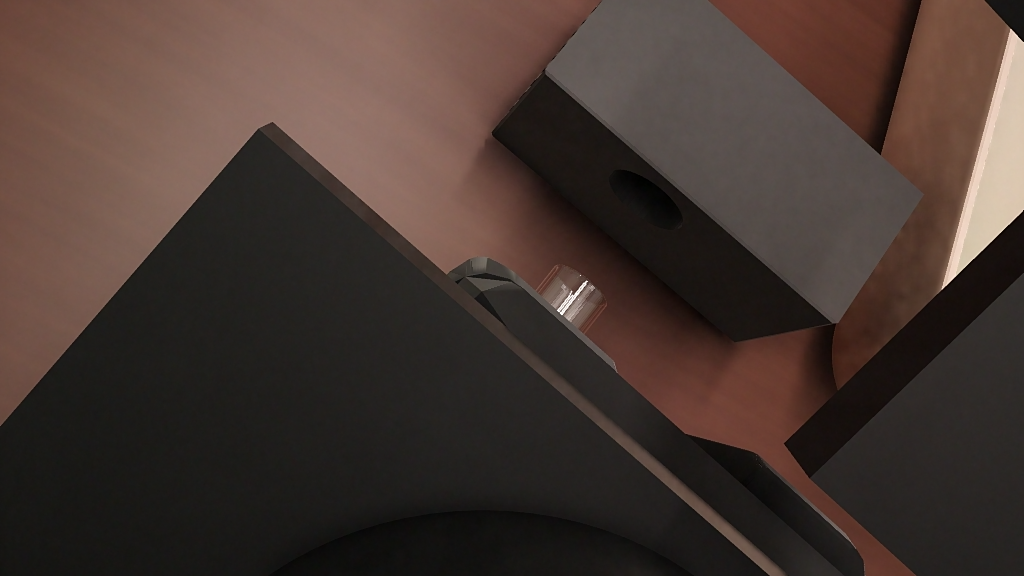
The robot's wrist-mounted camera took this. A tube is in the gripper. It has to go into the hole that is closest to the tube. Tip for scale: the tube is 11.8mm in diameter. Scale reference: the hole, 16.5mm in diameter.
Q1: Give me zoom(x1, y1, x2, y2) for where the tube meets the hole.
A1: zoom(450, 90, 700, 340)
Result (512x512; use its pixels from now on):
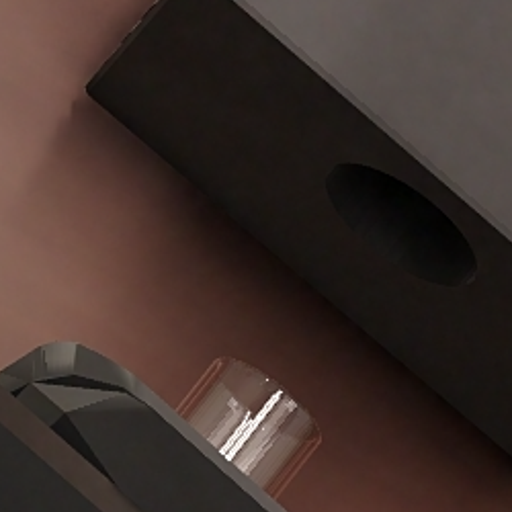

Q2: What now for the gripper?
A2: It's lined up and straight, so guide it straight in.
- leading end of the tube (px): (268, 400)
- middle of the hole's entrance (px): (400, 225)
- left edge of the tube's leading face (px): (215, 359)
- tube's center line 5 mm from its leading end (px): (234, 443)
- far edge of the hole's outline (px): (378, 253)
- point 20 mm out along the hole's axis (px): (273, 392)
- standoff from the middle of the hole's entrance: 21.0 mm
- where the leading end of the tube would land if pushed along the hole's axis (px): (401, 225)
